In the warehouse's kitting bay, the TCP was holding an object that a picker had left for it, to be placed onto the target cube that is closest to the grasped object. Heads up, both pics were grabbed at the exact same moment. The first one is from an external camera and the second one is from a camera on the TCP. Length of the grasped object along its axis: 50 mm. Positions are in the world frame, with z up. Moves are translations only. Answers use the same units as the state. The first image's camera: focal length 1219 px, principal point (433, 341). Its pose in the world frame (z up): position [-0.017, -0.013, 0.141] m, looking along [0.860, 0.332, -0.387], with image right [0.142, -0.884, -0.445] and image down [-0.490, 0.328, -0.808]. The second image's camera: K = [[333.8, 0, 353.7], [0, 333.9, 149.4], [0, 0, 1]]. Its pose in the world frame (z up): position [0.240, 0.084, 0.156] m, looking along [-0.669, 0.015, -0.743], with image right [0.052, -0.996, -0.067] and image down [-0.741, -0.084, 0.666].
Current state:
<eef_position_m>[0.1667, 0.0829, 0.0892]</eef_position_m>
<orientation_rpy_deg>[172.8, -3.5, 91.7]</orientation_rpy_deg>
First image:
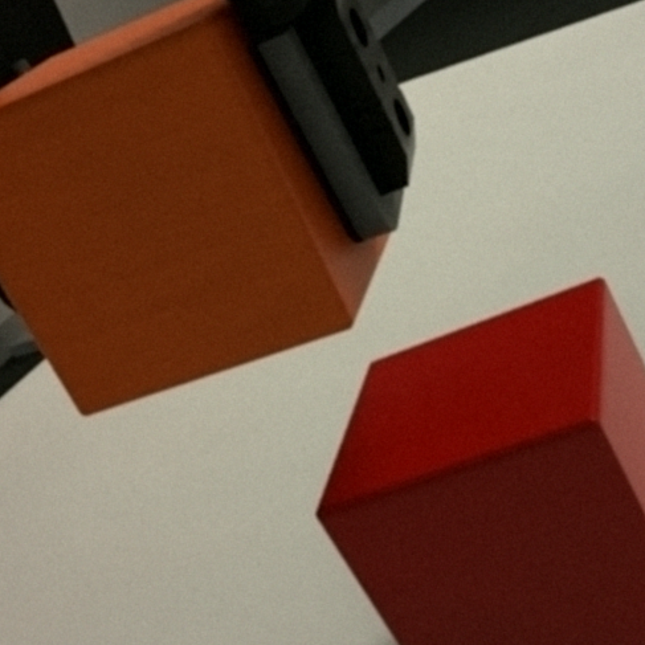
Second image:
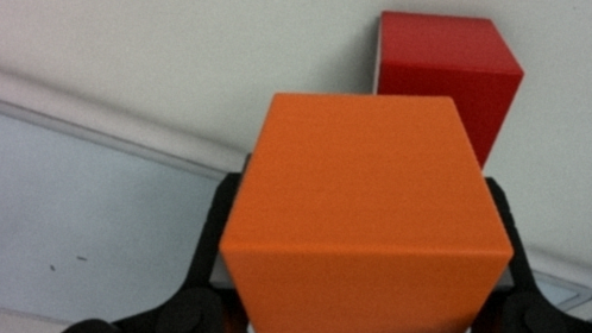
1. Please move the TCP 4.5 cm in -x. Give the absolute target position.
[0.1217, 0.0829, 0.0892]
